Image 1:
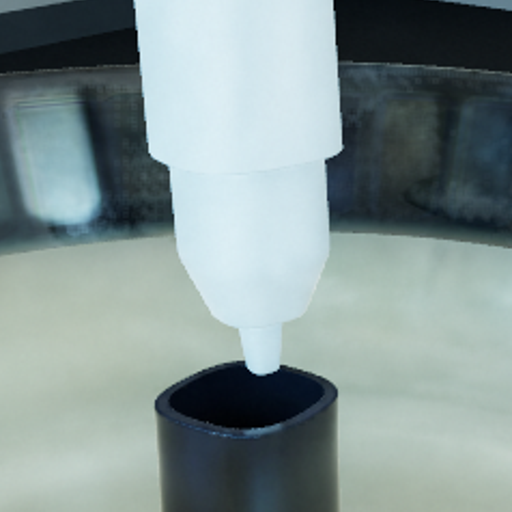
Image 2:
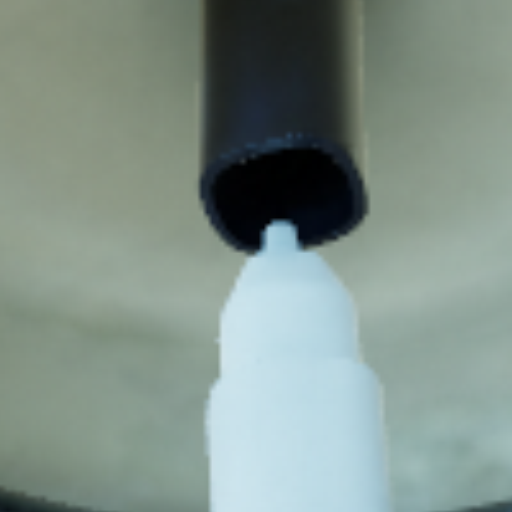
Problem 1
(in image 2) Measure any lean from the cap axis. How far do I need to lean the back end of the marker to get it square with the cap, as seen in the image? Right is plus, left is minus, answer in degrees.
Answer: -2°

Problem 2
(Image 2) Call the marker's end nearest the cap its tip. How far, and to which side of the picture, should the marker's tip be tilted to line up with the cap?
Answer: 2° to the right

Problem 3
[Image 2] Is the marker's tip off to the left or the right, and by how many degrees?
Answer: The left, 2°

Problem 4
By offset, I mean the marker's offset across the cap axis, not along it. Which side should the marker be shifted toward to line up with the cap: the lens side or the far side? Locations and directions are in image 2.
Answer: the lens side

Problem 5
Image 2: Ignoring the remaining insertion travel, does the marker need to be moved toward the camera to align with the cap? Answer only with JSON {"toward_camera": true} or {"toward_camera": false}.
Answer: {"toward_camera": true}
